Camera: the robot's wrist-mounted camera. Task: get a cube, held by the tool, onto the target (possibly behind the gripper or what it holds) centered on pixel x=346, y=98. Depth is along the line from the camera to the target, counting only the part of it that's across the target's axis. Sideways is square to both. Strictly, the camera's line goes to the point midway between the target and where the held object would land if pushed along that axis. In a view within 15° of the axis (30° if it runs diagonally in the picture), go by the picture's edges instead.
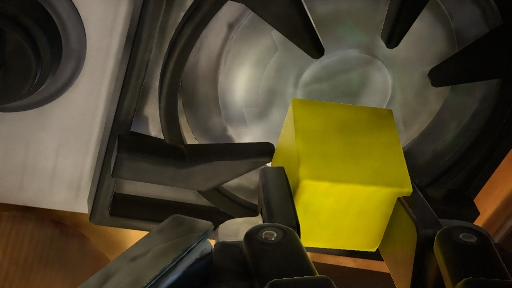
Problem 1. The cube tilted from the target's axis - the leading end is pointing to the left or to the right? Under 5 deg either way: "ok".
Right
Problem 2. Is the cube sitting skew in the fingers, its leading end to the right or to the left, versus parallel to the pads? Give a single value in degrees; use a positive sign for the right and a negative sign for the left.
0
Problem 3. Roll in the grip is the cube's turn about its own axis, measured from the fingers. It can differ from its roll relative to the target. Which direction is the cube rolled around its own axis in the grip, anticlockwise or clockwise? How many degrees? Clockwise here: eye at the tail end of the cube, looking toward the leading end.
7 deg clockwise
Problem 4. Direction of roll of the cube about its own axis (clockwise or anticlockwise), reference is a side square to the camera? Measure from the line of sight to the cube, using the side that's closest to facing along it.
Clockwise
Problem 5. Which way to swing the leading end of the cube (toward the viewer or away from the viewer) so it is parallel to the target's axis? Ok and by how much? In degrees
6 deg away
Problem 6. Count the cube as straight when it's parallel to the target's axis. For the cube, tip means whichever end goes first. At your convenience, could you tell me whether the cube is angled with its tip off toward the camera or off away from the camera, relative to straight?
Toward
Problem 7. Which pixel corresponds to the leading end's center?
(328, 137)
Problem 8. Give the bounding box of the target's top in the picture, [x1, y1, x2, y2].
[300, 57, 391, 135]
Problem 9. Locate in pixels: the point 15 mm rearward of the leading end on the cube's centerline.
(334, 177)
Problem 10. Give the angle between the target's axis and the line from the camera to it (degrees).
39
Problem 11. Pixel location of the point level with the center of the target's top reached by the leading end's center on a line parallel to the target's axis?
(316, 106)
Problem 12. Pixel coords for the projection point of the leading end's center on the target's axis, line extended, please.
(360, 128)
